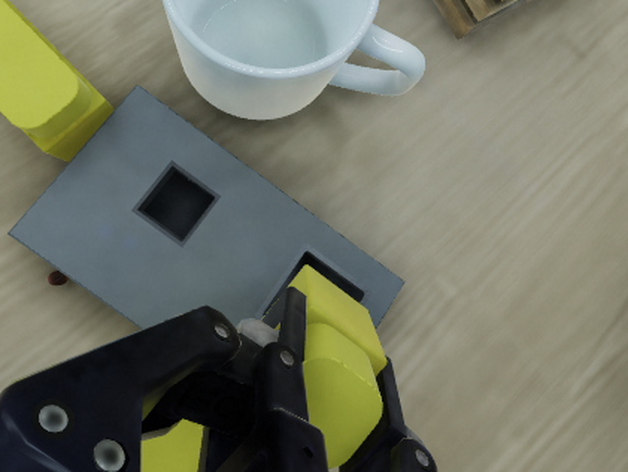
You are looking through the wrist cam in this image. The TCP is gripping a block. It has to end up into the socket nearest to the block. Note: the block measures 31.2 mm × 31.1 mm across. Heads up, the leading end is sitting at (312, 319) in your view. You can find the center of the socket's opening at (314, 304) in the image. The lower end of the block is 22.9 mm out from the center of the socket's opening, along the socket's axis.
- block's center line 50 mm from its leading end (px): (322, 395)
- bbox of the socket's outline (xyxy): [261, 249, 365, 360]
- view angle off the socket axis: 13°
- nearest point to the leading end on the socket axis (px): (325, 312)
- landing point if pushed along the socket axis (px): (303, 309)
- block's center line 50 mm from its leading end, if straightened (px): (341, 348)
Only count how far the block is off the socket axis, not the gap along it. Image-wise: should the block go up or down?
Up
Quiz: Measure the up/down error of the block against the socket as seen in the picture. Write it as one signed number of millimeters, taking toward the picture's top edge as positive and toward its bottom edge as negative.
-2.2 mm
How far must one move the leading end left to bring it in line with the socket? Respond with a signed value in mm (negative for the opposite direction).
-4.9
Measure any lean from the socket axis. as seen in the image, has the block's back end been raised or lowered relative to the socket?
it's been lowered.
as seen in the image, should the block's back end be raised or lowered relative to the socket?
it should be raised.
